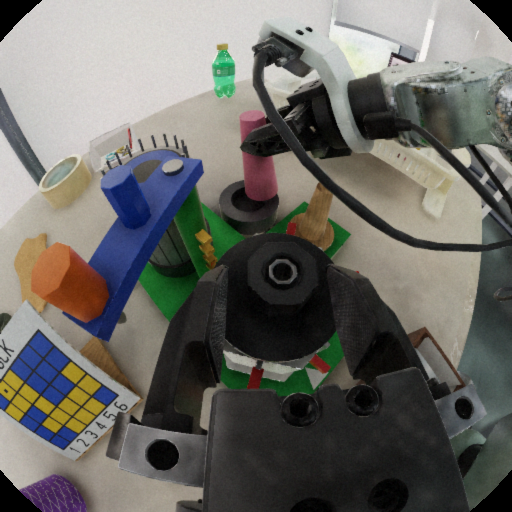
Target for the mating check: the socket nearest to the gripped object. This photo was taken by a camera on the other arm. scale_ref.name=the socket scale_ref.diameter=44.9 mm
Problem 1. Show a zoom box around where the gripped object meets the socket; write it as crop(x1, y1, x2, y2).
crop(210, 90, 360, 240)
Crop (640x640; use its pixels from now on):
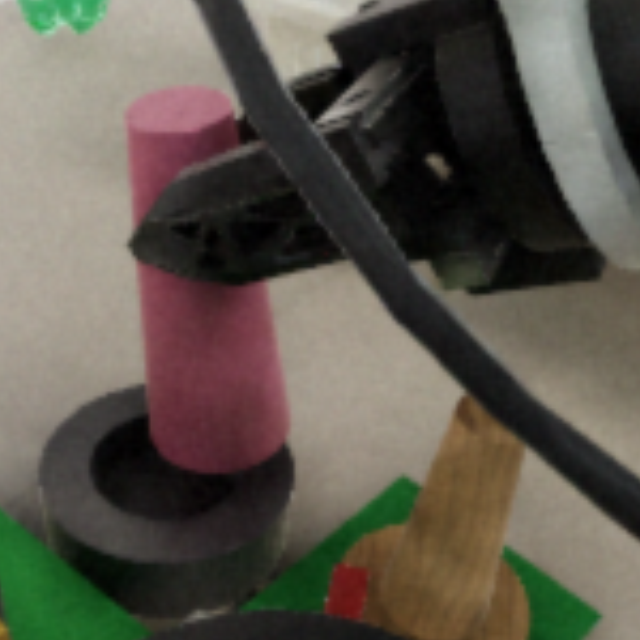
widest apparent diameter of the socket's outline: 153 px
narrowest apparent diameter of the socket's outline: 107 px
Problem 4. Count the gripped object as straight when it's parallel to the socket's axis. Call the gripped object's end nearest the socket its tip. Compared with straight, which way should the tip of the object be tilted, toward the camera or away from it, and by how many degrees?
Toward the camera, 3°
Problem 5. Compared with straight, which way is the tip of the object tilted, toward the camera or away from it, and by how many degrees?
Away from the camera, 3°
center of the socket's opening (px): (166, 463)
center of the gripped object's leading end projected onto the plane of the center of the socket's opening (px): (219, 438)
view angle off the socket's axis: 45°
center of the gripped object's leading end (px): (220, 421)
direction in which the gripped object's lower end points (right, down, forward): [0.11, 0.46, 0.88]
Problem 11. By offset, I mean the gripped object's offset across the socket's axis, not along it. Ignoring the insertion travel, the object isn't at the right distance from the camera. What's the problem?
It's too far from the camera.
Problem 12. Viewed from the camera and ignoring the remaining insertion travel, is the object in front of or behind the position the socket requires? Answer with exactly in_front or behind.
behind
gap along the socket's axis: 7.2 mm
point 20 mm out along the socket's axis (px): (165, 413)
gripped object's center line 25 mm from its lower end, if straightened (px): (223, 356)
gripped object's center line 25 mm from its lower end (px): (212, 359)
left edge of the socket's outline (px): (89, 463)
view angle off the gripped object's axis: 45°
